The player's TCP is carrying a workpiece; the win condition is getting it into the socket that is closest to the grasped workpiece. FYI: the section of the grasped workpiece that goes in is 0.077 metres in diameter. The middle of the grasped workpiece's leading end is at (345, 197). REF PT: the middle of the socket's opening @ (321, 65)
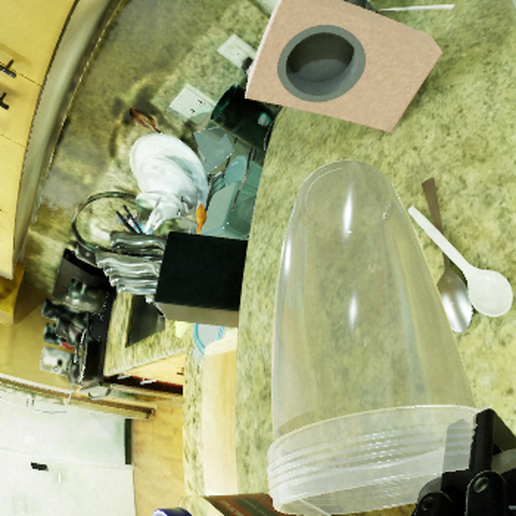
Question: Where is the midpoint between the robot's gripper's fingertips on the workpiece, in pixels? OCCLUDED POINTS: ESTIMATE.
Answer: (482, 430)
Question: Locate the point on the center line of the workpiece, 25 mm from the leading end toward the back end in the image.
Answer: (347, 222)
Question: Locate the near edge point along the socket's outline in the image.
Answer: (317, 33)
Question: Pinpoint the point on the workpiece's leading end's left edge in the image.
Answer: (300, 206)
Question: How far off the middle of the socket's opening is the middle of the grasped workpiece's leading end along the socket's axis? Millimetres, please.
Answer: Unclear from this far: about 203 to 250 mm. A closer look would settle it.
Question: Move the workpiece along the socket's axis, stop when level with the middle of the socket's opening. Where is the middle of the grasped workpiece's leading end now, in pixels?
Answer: (321, 62)
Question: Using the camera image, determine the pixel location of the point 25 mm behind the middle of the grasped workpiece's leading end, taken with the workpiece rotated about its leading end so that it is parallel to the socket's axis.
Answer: (351, 224)
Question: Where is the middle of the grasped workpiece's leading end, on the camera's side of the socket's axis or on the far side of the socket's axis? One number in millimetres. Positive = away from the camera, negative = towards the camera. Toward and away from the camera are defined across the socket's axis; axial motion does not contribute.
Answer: -4.0
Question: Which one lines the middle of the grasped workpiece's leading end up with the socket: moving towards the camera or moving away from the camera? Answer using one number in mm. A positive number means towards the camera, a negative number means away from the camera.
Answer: -4.0
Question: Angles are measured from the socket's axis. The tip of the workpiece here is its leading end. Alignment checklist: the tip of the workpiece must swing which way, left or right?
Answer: left
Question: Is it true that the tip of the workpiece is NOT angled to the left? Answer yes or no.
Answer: yes
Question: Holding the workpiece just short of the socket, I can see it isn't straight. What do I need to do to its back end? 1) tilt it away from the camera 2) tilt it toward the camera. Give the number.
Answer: 1
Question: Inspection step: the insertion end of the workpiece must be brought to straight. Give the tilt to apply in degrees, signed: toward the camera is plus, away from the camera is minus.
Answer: 6°
